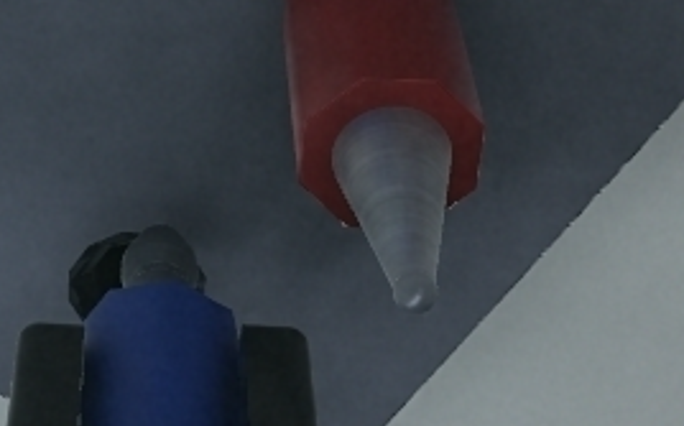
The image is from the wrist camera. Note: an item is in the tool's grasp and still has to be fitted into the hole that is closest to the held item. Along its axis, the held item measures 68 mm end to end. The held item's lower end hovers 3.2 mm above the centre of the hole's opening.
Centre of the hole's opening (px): (136, 288)
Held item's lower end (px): (160, 242)
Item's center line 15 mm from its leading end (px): (159, 328)
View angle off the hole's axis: 37°
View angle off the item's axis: 35°
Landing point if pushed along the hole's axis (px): (160, 225)
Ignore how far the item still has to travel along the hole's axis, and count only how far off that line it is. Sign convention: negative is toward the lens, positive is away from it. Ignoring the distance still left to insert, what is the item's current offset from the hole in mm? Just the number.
-8.5
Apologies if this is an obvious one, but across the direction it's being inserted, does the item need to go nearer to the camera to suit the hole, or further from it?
further
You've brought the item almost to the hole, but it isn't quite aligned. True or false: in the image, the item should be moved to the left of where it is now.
True
